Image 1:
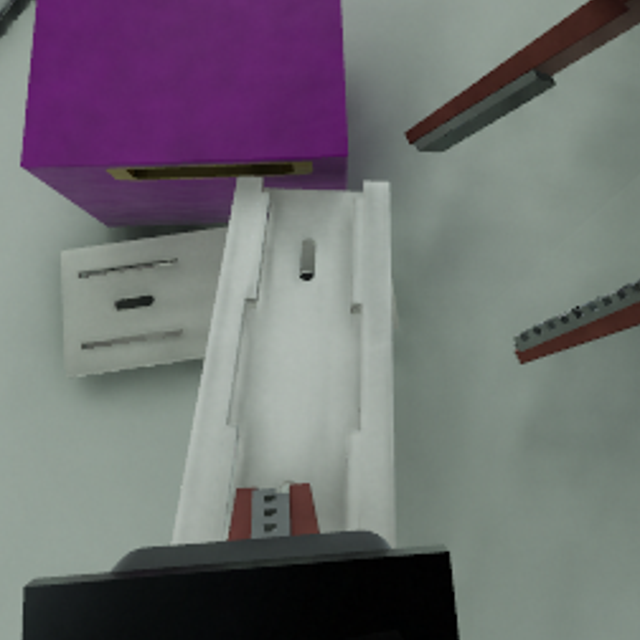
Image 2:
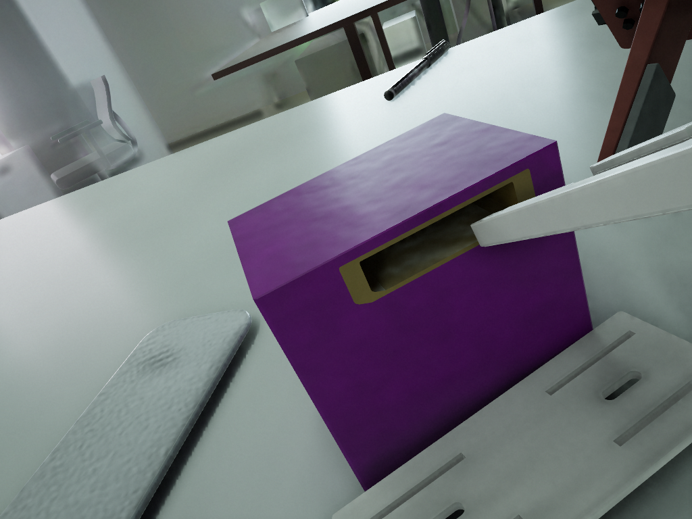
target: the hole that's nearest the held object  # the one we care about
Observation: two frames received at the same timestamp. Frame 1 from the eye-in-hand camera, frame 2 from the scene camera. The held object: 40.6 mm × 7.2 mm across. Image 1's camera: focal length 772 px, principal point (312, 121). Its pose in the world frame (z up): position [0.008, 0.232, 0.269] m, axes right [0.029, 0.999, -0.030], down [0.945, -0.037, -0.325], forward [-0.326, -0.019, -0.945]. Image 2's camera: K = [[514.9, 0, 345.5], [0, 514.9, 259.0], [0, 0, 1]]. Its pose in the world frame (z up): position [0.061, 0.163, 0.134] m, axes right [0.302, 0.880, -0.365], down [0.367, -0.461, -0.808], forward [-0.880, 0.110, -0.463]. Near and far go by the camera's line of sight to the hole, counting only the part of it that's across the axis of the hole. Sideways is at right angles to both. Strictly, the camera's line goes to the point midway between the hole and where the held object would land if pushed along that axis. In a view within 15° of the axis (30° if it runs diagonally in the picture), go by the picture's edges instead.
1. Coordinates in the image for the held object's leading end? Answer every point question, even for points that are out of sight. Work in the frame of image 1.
(313, 186)
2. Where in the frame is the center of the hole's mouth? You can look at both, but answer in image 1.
(211, 171)
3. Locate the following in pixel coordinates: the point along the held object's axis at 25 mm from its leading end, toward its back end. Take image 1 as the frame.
(307, 261)
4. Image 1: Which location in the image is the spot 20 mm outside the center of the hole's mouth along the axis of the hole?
(210, 245)
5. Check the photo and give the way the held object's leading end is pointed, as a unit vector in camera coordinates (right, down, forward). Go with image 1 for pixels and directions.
[0.06, -0.68, 0.73]
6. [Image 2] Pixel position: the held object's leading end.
(547, 201)
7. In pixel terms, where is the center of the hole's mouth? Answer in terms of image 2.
(443, 238)
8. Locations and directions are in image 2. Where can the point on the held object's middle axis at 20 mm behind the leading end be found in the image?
(586, 188)
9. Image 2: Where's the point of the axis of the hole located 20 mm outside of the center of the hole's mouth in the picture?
(486, 269)
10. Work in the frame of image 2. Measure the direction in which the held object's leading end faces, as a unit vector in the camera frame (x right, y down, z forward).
[-0.03, 0.03, 1.00]
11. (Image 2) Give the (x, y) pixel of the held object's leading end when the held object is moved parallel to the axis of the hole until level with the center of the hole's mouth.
(535, 196)
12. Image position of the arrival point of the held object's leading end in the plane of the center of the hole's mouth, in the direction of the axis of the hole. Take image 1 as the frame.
(312, 169)
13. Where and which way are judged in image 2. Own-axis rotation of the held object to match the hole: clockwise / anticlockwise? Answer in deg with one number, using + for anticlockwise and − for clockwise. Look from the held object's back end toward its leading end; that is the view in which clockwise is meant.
0.7
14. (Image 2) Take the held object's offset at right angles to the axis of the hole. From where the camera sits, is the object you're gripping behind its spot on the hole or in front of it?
Behind
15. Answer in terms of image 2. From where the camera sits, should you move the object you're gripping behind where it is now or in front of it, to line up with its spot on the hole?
In front
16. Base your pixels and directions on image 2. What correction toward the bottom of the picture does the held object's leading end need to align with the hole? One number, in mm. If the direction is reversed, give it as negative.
20
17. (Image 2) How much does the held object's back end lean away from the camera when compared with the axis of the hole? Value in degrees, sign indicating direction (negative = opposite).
-25.4
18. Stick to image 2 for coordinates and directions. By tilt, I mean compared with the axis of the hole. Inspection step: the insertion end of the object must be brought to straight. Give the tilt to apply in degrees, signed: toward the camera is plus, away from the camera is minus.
25.4°
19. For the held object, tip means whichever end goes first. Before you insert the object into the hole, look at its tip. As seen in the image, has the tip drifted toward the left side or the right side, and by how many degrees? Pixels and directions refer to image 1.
The right side, 6.5 degrees
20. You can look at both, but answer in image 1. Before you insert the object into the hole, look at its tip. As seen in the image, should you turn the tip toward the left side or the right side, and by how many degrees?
The left side, 6.5 degrees
